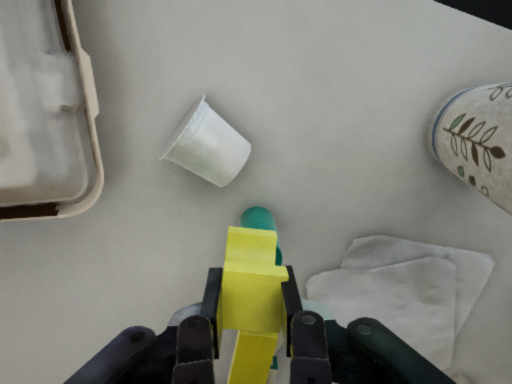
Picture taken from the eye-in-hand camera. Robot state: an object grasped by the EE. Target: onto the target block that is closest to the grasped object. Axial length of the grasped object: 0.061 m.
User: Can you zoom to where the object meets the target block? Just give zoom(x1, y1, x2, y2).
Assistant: zoom(160, 190, 320, 350)
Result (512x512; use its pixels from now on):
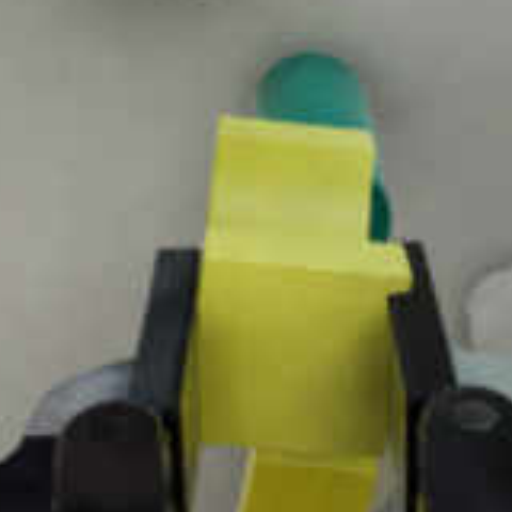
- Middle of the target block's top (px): (320, 224)
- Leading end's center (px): (286, 193)
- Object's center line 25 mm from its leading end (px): (289, 250)
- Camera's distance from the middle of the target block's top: 22.4 cm
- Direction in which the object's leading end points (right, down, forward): [-0.04, -0.22, 0.97]
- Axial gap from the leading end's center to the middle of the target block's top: 2 mm
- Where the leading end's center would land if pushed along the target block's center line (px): (286, 188)
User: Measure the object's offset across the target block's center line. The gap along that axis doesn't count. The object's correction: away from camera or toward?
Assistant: Away from the camera.
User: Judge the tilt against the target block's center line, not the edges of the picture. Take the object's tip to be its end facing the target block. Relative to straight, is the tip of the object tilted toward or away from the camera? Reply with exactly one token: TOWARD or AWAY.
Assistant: AWAY
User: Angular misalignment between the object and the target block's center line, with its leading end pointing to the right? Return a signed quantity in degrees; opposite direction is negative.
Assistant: -1
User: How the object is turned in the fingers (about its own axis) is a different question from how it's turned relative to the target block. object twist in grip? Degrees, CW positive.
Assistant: +8°
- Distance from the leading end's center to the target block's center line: 10 mm
